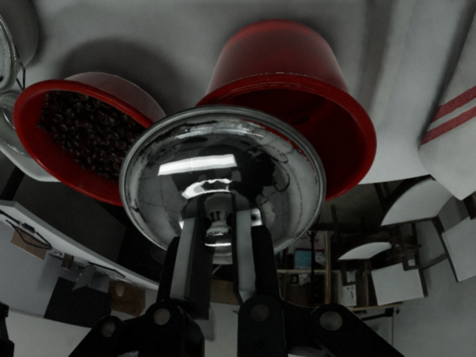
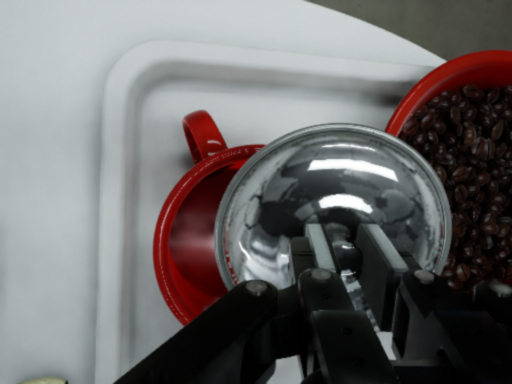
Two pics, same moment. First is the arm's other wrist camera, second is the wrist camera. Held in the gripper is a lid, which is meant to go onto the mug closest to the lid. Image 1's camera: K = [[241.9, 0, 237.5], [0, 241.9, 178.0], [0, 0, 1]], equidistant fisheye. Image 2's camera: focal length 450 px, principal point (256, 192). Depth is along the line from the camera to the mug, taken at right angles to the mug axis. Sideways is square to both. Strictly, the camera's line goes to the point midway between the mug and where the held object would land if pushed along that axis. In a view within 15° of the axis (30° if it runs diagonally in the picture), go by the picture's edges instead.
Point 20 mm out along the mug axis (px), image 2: (273, 254)
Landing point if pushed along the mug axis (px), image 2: (317, 235)
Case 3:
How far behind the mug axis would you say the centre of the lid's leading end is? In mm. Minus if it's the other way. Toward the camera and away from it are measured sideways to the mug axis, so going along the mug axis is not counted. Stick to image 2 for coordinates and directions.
21.8
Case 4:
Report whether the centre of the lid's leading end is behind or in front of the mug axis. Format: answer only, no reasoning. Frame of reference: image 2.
Behind
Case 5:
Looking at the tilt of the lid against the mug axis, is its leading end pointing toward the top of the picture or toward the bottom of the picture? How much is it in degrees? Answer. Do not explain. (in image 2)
Up, 20°
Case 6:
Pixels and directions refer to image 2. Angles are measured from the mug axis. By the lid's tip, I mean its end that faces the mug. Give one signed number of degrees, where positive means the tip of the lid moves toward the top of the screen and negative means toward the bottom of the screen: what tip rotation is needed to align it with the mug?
-20
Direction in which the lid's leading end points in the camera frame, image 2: [-0.02, -0.30, 0.96]
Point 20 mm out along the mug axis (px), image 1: (277, 205)
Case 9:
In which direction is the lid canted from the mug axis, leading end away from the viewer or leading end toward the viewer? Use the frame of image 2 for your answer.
Away
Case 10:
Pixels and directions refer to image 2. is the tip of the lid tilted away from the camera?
yes
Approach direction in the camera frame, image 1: [0.11, -0.83, 0.54]
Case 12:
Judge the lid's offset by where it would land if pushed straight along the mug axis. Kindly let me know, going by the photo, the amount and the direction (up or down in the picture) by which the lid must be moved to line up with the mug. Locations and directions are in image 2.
Down, 13.3 mm
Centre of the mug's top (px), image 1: (278, 166)
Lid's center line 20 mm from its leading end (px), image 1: (221, 238)
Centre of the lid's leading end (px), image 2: (331, 239)
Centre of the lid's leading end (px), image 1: (222, 204)
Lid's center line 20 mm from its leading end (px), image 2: (341, 261)
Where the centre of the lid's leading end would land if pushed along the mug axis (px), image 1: (227, 173)
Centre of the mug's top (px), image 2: (261, 248)
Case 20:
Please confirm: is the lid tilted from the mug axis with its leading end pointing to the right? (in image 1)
No
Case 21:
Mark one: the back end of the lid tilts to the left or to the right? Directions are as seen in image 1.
right
